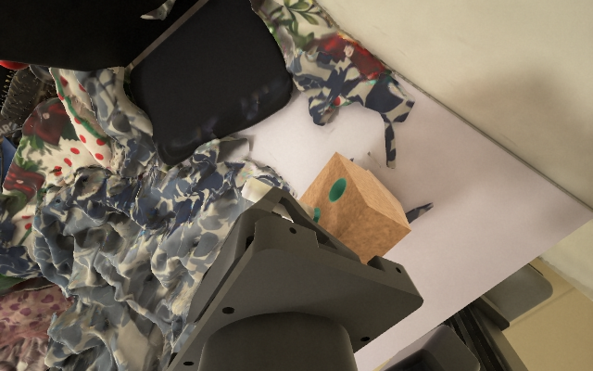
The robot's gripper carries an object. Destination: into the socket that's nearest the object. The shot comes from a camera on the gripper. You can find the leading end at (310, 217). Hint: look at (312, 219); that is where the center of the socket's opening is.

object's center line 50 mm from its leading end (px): (254, 190)
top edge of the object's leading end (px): (314, 209)
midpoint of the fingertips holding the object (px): (275, 199)
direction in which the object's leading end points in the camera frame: [0.86, 0.44, 0.26]
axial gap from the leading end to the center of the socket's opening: 3 mm
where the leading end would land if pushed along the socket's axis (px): (314, 219)
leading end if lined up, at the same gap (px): (309, 217)
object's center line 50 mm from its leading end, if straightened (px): (255, 190)
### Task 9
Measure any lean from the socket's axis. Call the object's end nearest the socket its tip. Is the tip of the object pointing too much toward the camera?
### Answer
Yes
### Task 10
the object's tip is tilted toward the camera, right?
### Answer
yes
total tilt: 4°
